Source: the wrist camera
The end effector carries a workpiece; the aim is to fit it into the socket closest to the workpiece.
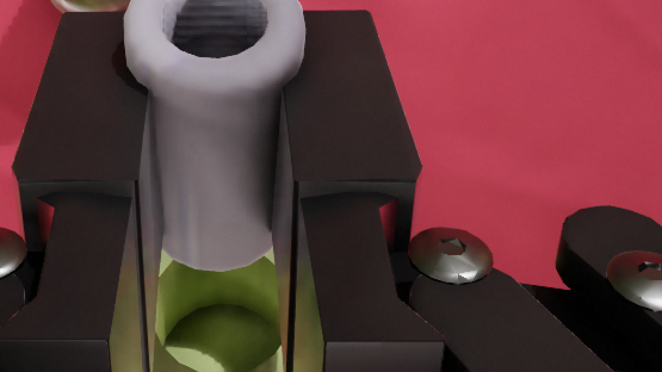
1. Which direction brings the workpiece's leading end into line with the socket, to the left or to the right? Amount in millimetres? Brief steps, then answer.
Leading end at (216,210), socket at (221,305)
Gap along the axis ≈ 14.5 mm
Pushed straight in, it lands at (219,288)
Its miss has a component of 2.1 px to the left
Scale that way ≈ 10.53 px/mm
Offset = 2.1 / 10.53 = 0.2 mm
Answer: 0.2 mm right
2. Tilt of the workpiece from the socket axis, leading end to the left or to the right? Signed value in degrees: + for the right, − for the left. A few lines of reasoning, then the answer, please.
Leading end at (216,210)
20 mm back along its center line: (214,61)
If it were straight, that would be at (210,63)
The difference has a component of 3.9 px to the right
At about 14.18 px/mm, that's 3.9 / 14.18 = 0.3 mm
Its rear end leans asin(0.3 / 20) = 1° that way, so its leading end points to the left
Answer: -1
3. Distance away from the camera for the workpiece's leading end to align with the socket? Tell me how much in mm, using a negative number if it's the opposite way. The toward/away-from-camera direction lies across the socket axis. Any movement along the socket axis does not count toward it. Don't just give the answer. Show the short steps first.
Leading end at (216,210), socket at (221,305)
Gap along the axis ≈ 14.5 mm
Pushed straight in, it lands at (219,288)
Its miss has a component of 17.5 px further from the camera
Scale that way ≈ 9.76 px/mm
Offset = 17.5 / 9.76 = 1.8 mm
Answer: -1.8
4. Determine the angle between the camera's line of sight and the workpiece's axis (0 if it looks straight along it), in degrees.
31
